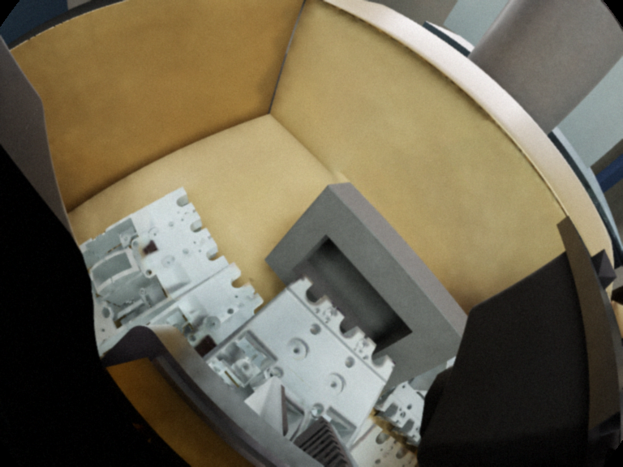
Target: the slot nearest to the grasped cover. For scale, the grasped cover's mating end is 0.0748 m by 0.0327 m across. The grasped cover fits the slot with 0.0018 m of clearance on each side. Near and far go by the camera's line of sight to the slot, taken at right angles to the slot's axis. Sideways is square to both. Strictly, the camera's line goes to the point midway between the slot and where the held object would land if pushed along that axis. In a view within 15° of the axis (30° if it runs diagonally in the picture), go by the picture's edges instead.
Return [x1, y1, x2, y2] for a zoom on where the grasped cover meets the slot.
[240, 170, 470, 400]
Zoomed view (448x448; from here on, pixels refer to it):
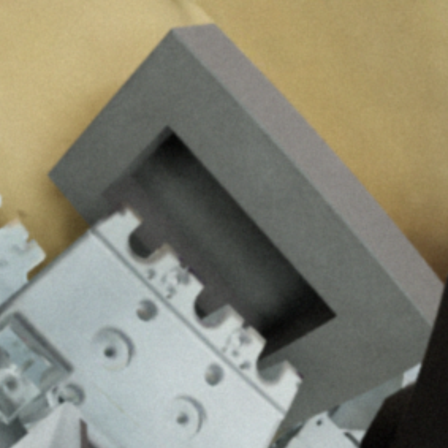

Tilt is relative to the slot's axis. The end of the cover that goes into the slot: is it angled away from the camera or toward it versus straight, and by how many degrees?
Toward the camera, 12°

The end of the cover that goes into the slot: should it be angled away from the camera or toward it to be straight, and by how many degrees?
Away from the camera, 12°

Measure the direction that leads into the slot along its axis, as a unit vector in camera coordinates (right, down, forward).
[0.47, -0.22, 0.86]

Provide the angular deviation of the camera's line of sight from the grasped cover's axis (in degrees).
53°

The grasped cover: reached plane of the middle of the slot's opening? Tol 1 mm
No

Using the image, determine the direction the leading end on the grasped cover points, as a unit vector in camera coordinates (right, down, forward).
[0.54, -0.38, 0.75]

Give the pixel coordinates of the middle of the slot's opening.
[214, 254]

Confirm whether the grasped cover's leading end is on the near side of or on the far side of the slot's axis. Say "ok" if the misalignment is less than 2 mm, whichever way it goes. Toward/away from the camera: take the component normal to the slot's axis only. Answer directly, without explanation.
Far side

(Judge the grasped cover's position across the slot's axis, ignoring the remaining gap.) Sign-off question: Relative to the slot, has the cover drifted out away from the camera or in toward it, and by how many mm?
Out away from the camera, 13.6 mm

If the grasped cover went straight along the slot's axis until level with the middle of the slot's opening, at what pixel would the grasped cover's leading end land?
[203, 289]

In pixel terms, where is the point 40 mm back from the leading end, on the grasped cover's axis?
[109, 407]

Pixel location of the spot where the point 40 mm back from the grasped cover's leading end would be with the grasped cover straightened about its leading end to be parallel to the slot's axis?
[119, 394]

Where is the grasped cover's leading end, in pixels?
[185, 312]

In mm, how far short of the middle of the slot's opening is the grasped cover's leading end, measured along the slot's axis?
14.4 mm
